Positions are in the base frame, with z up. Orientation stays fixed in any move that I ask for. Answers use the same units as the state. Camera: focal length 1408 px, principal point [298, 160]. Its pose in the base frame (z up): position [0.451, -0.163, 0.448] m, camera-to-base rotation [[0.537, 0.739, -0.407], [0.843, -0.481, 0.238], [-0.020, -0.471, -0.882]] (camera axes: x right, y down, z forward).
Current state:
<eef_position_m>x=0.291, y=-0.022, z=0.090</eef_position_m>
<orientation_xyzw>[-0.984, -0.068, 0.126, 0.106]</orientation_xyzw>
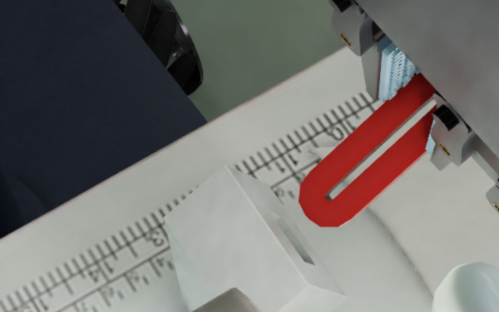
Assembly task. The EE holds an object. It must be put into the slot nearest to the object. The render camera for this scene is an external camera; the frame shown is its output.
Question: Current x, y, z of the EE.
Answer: x=0.291, y=-0.022, z=0.090
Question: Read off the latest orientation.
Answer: [-0.984, -0.068, 0.126, 0.106]
